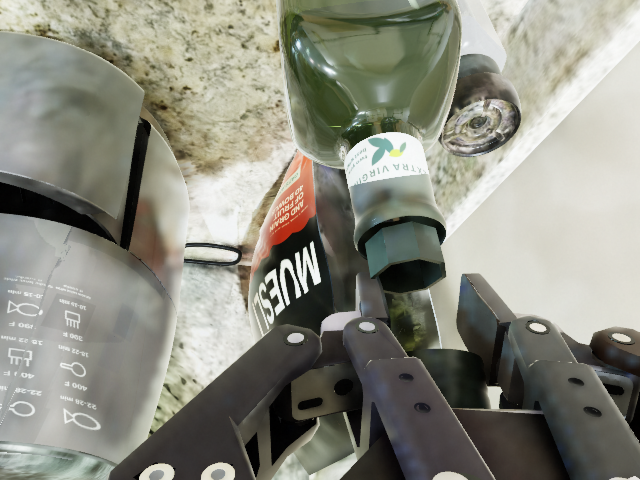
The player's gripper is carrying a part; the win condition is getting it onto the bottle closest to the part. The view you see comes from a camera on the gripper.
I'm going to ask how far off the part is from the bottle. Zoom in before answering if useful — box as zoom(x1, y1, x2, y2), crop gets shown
zoom(310, 200, 520, 410)
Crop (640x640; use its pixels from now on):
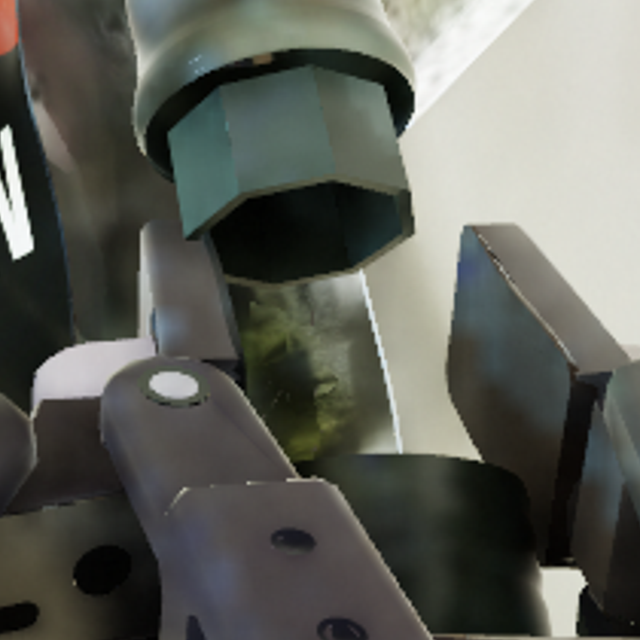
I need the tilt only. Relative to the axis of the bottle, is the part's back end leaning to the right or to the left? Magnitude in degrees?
left, 6°
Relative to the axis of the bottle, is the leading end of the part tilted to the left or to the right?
right
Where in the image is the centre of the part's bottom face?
(365, 501)
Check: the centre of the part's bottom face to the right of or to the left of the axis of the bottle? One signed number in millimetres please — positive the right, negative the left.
0.6
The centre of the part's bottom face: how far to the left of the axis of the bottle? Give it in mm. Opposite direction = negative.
-0.6
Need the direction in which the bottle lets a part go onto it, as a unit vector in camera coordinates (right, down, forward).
[-0.09, -0.83, 0.55]
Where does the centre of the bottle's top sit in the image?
(302, 235)
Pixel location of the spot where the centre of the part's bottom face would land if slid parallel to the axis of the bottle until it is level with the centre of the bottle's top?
(311, 251)
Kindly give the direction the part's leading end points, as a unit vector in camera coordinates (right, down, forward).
[0.01, -0.86, 0.51]
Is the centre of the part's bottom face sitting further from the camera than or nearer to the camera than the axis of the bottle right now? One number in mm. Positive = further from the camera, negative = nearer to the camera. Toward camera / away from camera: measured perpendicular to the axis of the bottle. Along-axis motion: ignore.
4.2
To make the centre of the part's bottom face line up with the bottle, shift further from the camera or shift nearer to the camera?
nearer
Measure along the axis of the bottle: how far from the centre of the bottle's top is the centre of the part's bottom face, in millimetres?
28.4 mm
